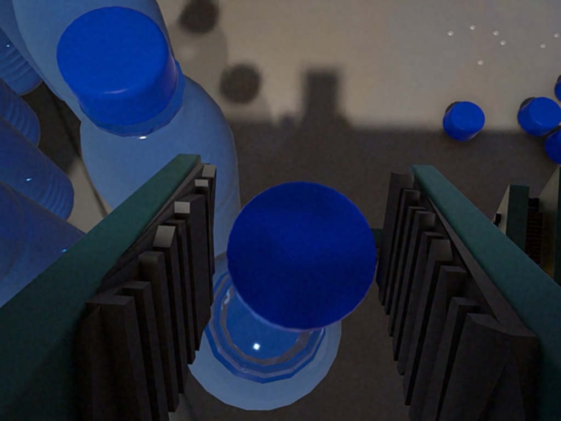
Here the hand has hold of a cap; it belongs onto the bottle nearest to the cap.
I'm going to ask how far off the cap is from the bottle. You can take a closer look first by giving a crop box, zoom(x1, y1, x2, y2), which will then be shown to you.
zoom(120, 111, 430, 421)
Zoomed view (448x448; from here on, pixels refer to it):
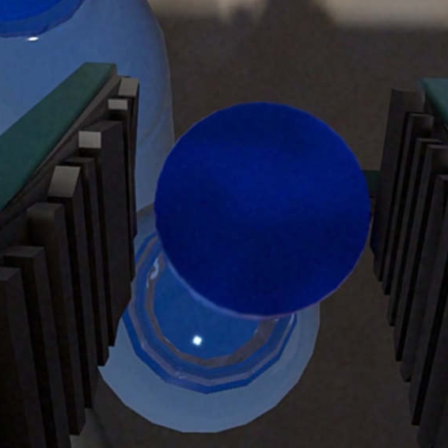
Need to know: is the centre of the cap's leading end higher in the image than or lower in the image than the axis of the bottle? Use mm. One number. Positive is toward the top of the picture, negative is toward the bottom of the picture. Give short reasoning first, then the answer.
Lower end at [255, 218], bottle at [215, 293]
Gap along the axis ≈ 5.5 mm
Pushed straight on, it lands at [251, 224]
Its miss has a component of 69.0 px toward the top of the picture
Scale that way ≈ 6.55 px/mm
Offset = 69.0 / 6.55 = 10.5 mm
Answer: 10.5
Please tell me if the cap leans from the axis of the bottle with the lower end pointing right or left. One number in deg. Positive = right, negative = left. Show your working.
Lower end at [255, 218]
10 mm back along its center line: [261, 206]
If it were straight, that would be at [263, 206]
The difference has a component of 1.4 px left
At about 7.49 px/mm, that's 1.4 / 7.49 = 0.2 mm
Its tail end leans asin(0.2 / 10) = 1° that way, so its lower end points right
Answer: 1
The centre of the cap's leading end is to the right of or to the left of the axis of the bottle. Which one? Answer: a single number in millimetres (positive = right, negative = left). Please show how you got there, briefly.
Lower end at [255, 218], bottle at [215, 293]
Gap along the axis ≈ 5.5 mm
Pushed straight on, it lands at [251, 224]
Its miss has a component of 36.5 px right
Scale that way ≈ 6.45 px/mm
Offset = 36.5 / 6.45 = 5.7 mm
Answer: 5.7
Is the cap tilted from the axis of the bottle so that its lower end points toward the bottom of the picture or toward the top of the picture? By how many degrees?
0°
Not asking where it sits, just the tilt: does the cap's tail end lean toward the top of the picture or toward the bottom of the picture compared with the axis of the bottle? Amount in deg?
0°
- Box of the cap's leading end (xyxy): [157, 126, 351, 320]
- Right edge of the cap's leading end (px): [352, 219]
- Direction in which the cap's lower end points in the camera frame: [-0.05, 0.29, 0.96]
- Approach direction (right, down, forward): [-0.07, 0.29, 0.96]
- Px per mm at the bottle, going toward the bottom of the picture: 6.8
